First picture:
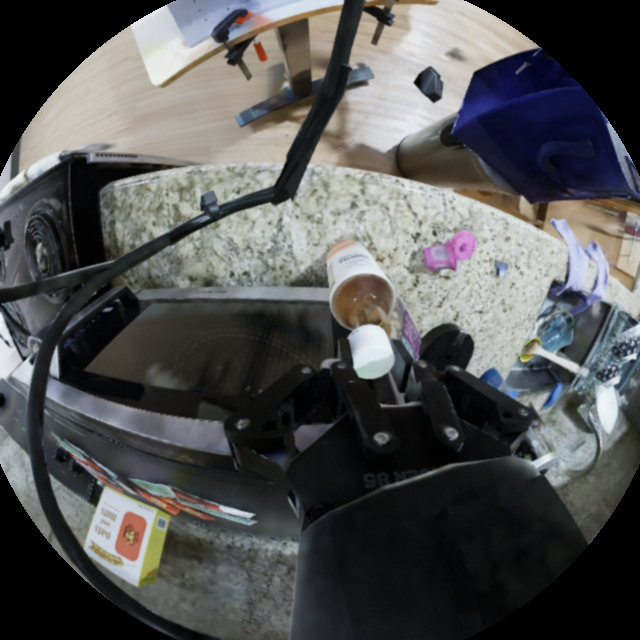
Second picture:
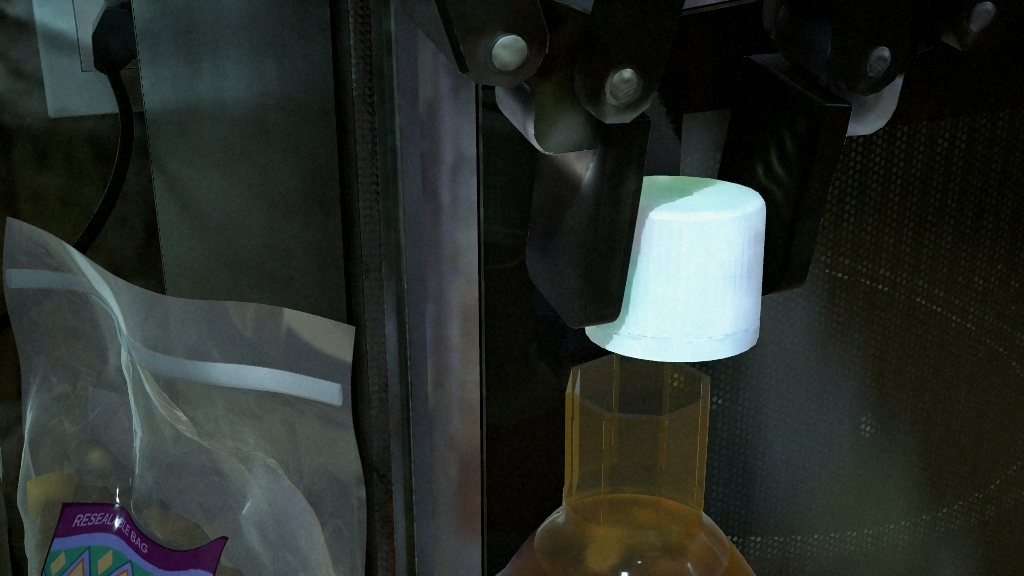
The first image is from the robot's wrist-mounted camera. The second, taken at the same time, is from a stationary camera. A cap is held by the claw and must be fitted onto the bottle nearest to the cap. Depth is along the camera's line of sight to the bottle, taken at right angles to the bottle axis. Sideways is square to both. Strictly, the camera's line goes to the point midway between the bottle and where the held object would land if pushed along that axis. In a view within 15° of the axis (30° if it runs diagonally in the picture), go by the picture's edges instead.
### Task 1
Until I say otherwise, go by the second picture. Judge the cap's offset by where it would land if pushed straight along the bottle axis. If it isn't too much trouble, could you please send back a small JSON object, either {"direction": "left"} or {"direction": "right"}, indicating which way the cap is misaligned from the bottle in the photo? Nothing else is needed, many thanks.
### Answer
{"direction": "right"}
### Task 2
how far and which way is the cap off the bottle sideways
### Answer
5.2 mm right
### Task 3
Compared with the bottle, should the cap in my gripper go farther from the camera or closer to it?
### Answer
It should go closer to the camera.
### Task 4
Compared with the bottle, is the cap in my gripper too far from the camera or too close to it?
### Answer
It's too far from the camera.
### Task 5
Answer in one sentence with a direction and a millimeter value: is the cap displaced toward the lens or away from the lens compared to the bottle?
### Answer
It is displaced 6.7 mm away from the lens.
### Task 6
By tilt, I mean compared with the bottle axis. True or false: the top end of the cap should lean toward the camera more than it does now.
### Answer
True
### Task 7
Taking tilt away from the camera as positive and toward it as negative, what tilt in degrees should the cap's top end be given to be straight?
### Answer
-5°
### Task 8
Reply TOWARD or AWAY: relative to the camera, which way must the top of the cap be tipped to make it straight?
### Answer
TOWARD
